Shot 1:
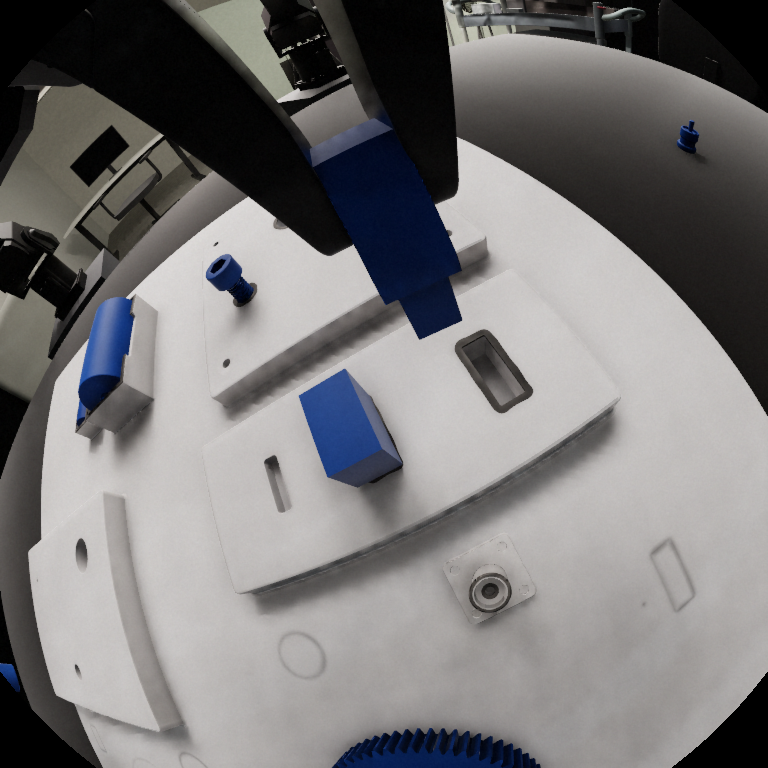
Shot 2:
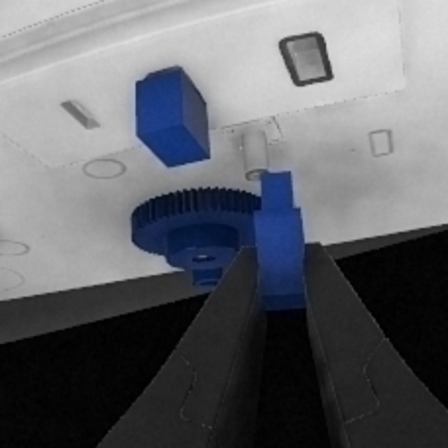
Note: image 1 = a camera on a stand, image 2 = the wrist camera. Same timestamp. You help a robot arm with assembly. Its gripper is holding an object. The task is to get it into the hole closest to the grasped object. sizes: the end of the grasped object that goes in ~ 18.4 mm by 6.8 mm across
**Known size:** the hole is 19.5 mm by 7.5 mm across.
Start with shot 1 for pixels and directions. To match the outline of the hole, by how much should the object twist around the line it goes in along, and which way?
Anticlockwise, 8.1°.
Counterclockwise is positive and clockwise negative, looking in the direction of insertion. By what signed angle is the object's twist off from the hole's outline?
-8.1°
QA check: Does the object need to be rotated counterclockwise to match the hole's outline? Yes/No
Yes
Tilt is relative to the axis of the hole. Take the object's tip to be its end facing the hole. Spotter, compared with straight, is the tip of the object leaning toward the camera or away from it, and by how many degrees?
Toward the camera, 5.7°
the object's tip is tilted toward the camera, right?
yes
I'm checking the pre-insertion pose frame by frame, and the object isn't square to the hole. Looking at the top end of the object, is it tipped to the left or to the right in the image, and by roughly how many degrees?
To the left, about 5.0°
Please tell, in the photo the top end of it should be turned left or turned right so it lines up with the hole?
right
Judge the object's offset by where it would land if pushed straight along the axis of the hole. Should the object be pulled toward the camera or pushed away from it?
pushed
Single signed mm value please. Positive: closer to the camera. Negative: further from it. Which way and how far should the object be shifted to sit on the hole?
-2.5
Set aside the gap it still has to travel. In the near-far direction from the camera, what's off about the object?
It's too near the camera.
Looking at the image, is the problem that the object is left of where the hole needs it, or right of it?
It's left of it.
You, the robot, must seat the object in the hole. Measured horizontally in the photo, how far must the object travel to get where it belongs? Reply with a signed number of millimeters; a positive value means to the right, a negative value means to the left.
+11.3 mm
